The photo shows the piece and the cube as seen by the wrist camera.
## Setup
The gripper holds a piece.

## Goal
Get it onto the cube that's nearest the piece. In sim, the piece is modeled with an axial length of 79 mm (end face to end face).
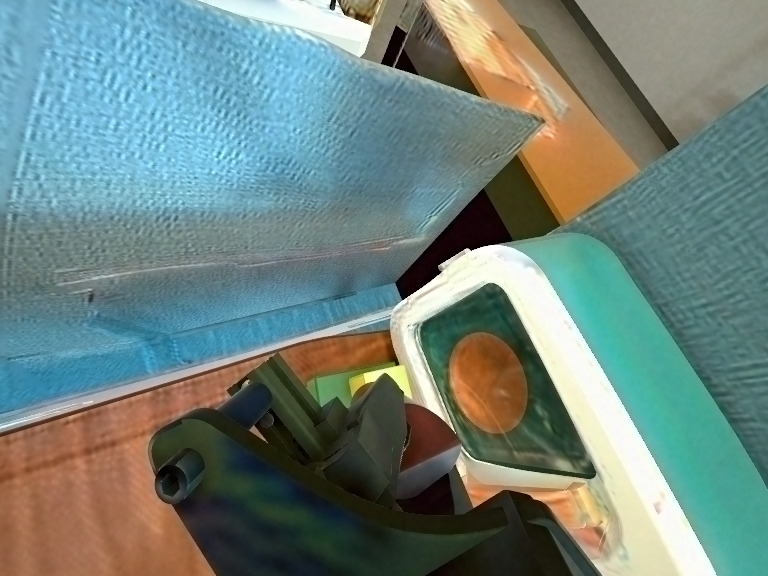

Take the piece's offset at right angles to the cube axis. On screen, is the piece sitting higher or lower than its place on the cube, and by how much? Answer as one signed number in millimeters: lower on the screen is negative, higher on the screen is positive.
-6.5 mm

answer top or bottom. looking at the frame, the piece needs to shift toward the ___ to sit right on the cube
top

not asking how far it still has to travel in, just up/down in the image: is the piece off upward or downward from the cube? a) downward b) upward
a

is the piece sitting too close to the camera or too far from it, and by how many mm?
too close to the camera, 16.3 mm

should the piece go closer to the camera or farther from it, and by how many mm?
farther from the camera, 16.3 mm

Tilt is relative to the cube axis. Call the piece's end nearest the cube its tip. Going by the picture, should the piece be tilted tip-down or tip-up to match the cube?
tip-down

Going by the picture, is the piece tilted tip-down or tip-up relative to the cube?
tip-up

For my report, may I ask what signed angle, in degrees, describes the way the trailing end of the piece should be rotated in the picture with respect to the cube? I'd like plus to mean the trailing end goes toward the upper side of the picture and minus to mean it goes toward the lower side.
+10.7°

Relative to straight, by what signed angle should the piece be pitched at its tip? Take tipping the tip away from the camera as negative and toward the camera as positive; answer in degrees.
+13.4°

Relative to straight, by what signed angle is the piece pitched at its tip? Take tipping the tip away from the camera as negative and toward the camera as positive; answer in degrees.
-13.4°
